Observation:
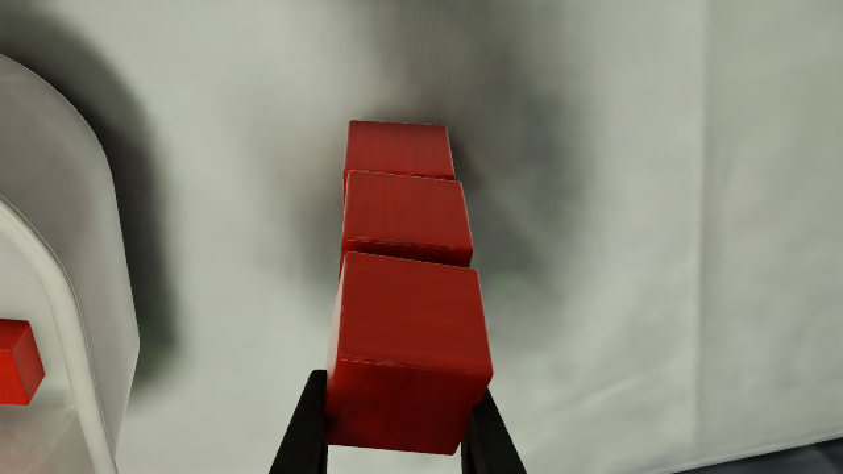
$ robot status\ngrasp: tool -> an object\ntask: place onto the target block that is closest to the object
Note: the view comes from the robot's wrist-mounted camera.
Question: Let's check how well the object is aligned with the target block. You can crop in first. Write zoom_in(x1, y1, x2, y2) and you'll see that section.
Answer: zoom_in(240, 190, 500, 450)
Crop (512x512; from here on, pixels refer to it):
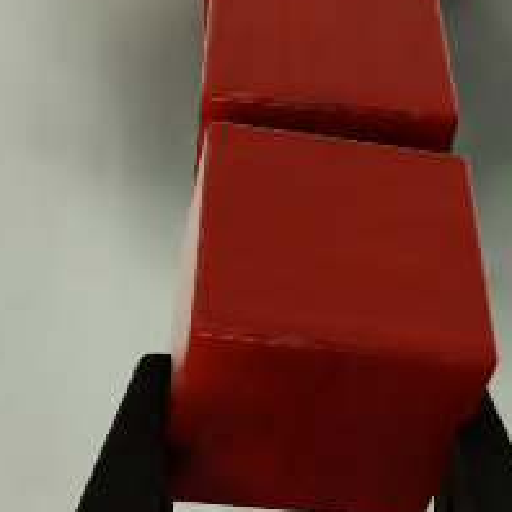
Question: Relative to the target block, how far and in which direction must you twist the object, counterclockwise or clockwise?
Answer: Twist it 4° counterclockwise.
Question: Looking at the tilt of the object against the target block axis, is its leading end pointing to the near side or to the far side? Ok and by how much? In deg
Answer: 4° to the near side
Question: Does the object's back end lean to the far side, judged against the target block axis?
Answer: yes
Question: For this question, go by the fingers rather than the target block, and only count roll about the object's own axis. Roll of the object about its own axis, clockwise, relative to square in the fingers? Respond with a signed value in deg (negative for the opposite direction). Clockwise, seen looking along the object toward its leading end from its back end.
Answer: +10
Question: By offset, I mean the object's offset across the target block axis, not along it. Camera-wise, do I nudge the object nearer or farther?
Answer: nearer
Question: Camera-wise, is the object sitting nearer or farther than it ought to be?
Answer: farther
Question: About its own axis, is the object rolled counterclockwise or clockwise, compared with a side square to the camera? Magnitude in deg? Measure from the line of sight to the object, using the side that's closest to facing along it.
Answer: 12° clockwise
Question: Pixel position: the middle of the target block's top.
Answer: (316, 202)
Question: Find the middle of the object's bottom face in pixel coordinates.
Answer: (314, 225)
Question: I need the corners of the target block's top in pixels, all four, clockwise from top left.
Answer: (200, 91), (463, 115), (416, 297), (182, 281)
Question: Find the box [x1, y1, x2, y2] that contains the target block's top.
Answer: [182, 91, 463, 297]
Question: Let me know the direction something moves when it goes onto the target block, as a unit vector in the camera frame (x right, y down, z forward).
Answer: [-0.05, -0.60, 0.80]
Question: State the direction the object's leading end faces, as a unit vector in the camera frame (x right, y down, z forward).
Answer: [-0.04, -0.65, 0.76]
